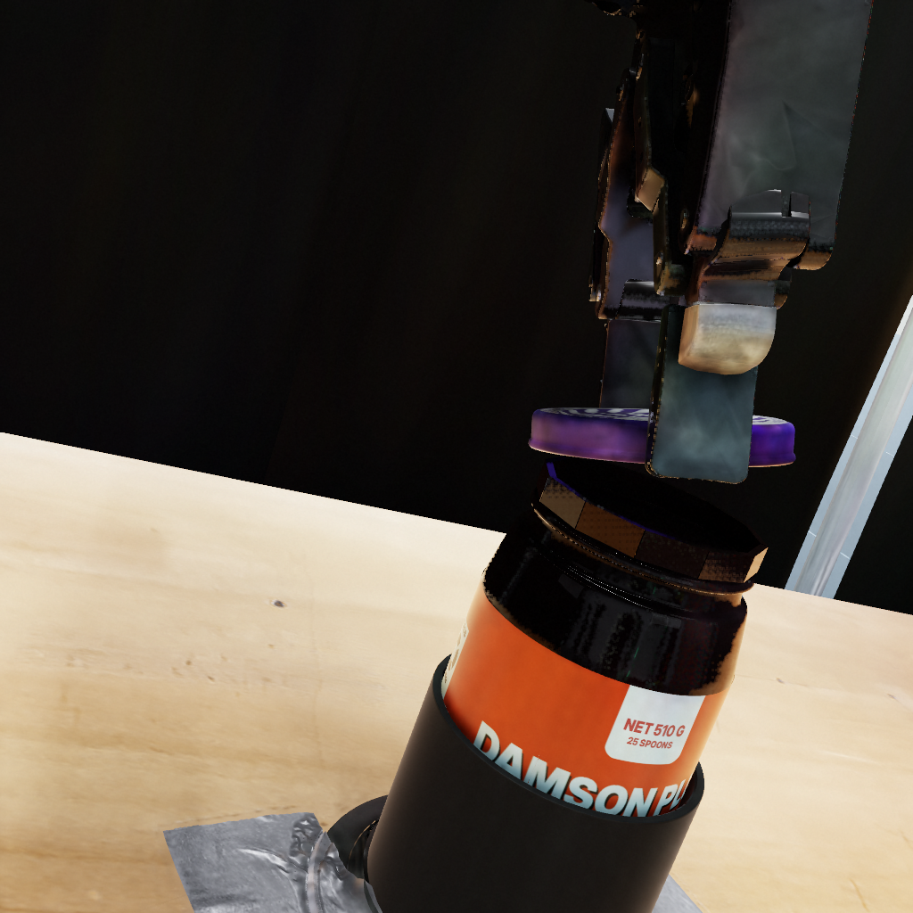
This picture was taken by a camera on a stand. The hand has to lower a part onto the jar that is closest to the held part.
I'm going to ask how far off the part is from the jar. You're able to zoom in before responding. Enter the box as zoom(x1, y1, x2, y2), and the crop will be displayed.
zoom(400, 150, 900, 650)
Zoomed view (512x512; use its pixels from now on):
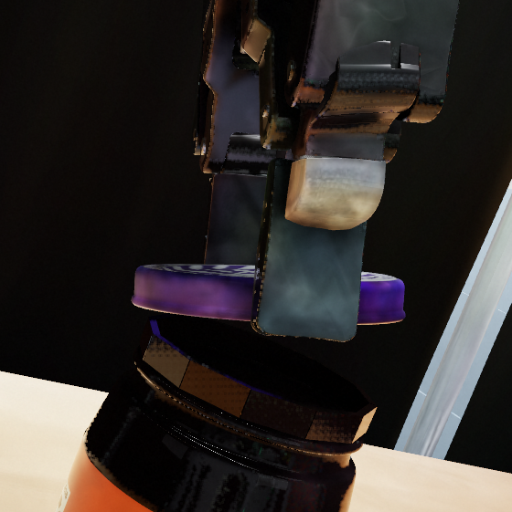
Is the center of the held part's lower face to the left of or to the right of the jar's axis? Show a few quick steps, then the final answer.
Leading end at [264, 309], jar at [260, 360]
Gap along the axis ≈ 12.2 mm
Pushed straight on, it lands at [246, 353]
Its miss has a component of 15.3 px left
Scale that way ≈ 4.0 px/mm
Offset = 15.3 / 4.0 = 3.8 mm
So: Left
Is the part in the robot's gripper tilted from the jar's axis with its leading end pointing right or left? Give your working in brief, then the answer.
Leading end at [264, 309]
10 mm back along its center line: [266, 270]
If it were straight, that would be at [279, 272]
The difference has a component of 12.4 px left
At about 4.05 px/mm, that's 12.4 / 4.05 = 3.1 mm
Its top leans asin(3.1 / 10) = 18° that way, so its leading end points right
So: Right
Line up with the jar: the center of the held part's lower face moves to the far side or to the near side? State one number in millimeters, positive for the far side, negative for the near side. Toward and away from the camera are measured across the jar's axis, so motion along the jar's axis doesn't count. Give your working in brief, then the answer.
Leading end at [264, 309], jar at [260, 360]
Gap along the axis ≈ 12.2 mm
Pushed straight on, it lands at [246, 353]
Its miss has a component of 1.4 px to the far side
Scale that way ≈ 0.87 px/mm
Offset = 1.4 / 0.87 = 1.6 mm
So: -1.6
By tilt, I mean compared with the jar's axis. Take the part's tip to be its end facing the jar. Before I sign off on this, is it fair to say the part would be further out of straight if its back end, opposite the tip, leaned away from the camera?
Yes
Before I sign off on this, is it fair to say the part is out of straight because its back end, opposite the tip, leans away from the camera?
Yes
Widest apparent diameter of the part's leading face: 274 px
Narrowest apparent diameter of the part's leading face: 22 px
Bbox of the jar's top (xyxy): [149, 313, 375, 414]
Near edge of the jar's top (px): [250, 388]
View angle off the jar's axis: 77°
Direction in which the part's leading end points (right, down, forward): [-0.04, 0.99, 0.10]
